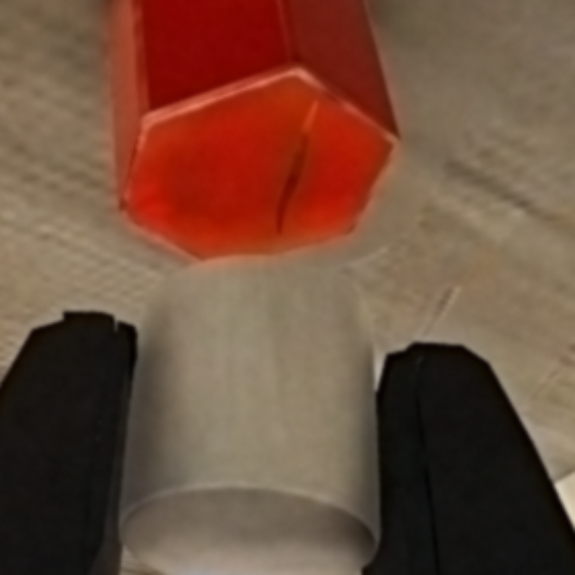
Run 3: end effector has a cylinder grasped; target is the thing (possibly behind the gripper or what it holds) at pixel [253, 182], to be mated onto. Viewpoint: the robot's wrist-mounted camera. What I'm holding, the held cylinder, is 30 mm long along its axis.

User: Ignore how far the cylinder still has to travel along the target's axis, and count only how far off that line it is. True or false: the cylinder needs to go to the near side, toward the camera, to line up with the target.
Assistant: False
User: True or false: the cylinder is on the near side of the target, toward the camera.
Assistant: True
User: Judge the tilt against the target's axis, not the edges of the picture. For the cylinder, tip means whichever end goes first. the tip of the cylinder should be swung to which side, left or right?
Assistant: left
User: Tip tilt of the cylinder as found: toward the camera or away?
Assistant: As found, the tip is tilted 3° away from the camera.
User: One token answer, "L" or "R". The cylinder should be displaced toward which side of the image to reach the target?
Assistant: R
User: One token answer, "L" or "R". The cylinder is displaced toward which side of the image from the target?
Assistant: L
